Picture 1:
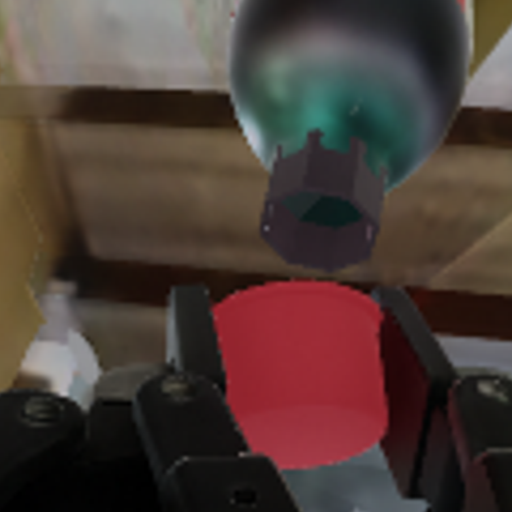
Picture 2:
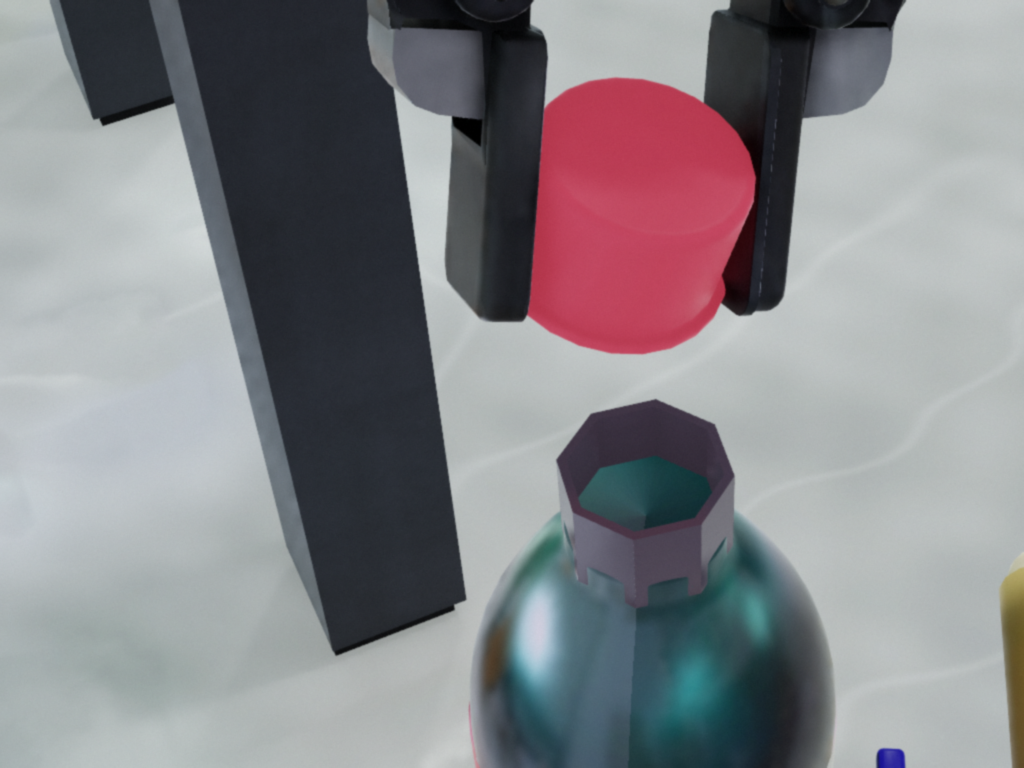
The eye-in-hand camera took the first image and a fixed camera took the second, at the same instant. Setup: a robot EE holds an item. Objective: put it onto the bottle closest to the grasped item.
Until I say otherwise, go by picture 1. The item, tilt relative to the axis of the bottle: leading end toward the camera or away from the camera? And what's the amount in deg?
Toward, 7°
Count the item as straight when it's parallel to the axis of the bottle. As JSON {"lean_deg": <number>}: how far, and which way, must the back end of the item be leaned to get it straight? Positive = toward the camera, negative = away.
{"lean_deg": 7}
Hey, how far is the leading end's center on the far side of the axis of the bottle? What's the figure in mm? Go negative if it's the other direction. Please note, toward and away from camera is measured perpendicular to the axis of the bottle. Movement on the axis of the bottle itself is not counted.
-10
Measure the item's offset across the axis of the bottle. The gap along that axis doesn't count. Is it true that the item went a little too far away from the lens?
No
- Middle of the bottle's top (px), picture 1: (317, 231)
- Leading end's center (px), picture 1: (290, 329)
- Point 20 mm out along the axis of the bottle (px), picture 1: (304, 305)
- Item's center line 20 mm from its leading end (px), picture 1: (298, 434)
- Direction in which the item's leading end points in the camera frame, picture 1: [0.03, -0.82, 0.57]
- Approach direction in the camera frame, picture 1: [0.27, -0.72, 0.64]
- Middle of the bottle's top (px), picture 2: (643, 467)
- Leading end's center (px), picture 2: (607, 260)
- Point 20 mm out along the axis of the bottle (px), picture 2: (642, 377)
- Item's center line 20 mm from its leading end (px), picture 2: (644, 160)
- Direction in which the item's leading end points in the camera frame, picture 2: [-0.20, 0.60, 0.78]
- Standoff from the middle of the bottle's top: 34 mm
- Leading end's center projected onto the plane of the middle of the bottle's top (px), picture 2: (613, 419)
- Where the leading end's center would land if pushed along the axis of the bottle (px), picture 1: (315, 195)
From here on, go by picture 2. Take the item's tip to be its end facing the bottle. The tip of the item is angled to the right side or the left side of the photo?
It is angled to the left side.
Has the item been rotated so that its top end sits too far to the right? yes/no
yes
